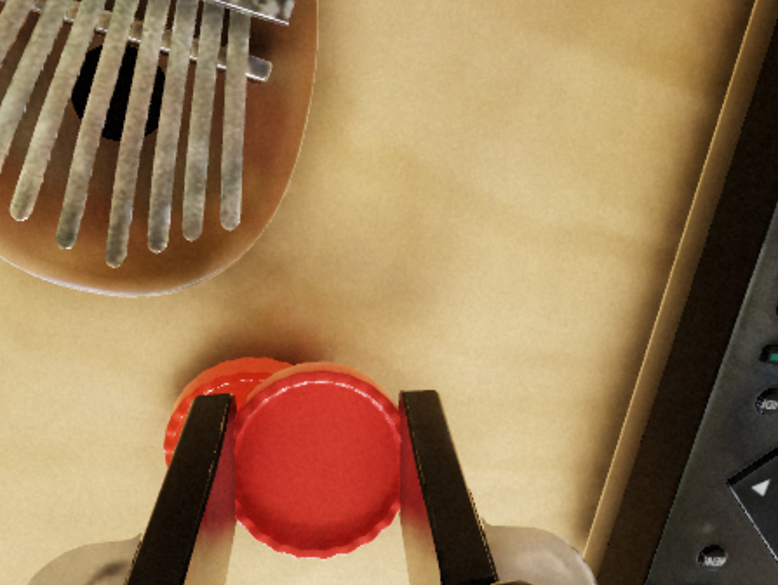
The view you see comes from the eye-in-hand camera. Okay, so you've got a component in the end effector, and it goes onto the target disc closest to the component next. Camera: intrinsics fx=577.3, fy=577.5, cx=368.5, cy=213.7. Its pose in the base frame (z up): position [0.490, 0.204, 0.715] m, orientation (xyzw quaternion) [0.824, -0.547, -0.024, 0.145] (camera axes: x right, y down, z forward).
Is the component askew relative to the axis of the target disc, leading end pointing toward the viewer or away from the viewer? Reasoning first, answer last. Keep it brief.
Leading end at [319, 450]
10 mm back along its center line: [317, 478]
If it were straight, that would be at [321, 491]
The difference has a component of 12.1 px toward the viewer
At about 5.32 px/mm, that's 12.1 / 5.32 = 2.3 mm
Its rear end leans asin(2.3 / 10) = 13° that way, so its leading end points away from the viewer
Answer: Away

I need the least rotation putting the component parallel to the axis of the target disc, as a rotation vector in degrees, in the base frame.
[8, -11, 0]

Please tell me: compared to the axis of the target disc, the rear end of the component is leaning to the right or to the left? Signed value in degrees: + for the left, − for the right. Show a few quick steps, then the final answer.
Leading end at [319, 450]
10 mm back along its center line: [317, 478]
If it were straight, that would be at [321, 491]
The difference has a component of 4.2 px to the left
At about 6.32 px/mm, that's 4.2 / 6.32 = 0.7 mm
Its rear end leans asin(0.7 / 10) = 4° that way, so its leading end points to the right
Answer: 4

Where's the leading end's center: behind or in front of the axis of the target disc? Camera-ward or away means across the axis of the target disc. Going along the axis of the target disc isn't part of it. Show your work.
Leading end at [319, 450], target disc at [251, 448]
Gap along the axis ≈ 7.4 mm
Pushed straight on, it lands at [317, 424]
Its miss has a component of 22.6 px toward the viewer
Scale that way ≈ 4.61 px/mm
Offset = 22.6 / 4.61 = 4.9 mm
Answer: In front

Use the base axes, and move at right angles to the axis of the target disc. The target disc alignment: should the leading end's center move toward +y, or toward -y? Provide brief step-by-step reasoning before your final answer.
Move to the right ≈ -12.2 mm, along [0.34, -0.94, 0.00]
Move away from the viewer ≈ 4.9 mm, along [-0.94, -0.34, 0.00]
y: -12.2 × -0.94 + 4.9 × -0.34 = 9.8 mm
Answer: +y

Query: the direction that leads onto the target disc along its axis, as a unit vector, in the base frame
[0.00, 0.00, -1.00]

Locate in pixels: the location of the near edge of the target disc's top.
[252, 372]

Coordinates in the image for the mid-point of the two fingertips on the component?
[319, 435]

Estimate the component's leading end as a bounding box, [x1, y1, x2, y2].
[227, 361, 408, 538]

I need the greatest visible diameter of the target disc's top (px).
173

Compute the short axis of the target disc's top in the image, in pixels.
145

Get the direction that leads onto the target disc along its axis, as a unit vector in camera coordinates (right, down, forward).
[-0.12, -0.27, 0.96]

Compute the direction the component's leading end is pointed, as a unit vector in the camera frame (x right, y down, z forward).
[-0.07, -0.04, 1.00]
